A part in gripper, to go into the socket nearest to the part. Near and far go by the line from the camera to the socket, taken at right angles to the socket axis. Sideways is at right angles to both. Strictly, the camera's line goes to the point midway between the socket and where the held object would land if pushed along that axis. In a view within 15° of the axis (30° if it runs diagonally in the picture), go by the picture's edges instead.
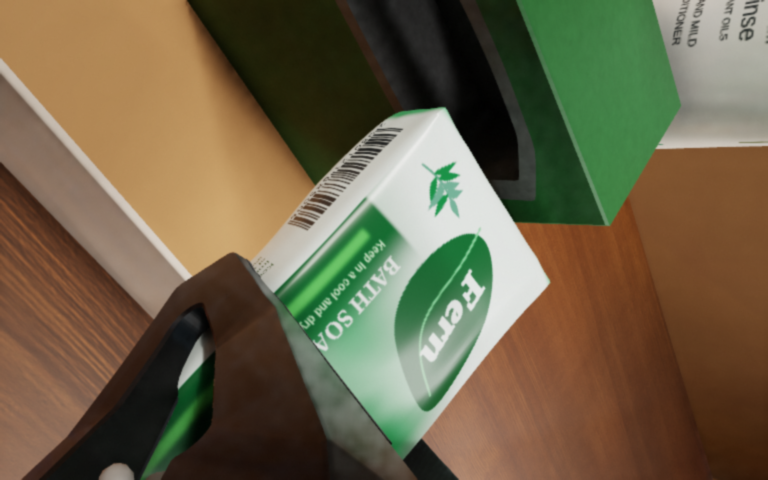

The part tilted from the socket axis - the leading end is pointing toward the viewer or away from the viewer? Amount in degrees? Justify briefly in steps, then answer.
If it were straight, the part would be seen about 53° from end-on
It's seen about 67° from end-on
Its rear end leans 67 - 53 = 14° away from the viewer, so its leading end points toward the viewer
Final answer: 14° toward

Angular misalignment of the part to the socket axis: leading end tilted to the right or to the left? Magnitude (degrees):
1° right

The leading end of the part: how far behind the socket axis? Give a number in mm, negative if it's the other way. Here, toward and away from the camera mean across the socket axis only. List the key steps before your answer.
Leading end at [477, 195], socket at [436, 79]
Gap along the axis ≈ 7.3 mm
Pushed straight in, it lands at [493, 175]
Its miss has a component of 35.3 px away from the viewer
Scale that way ≈ 2.96 px/mm
Offset = 35.3 / 2.96 = 11.9 mm
Final answer: 11.9
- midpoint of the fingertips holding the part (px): [303, 359]
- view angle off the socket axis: 48°
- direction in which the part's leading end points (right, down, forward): [0.65, -0.72, 0.23]
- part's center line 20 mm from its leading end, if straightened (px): [431, 255]
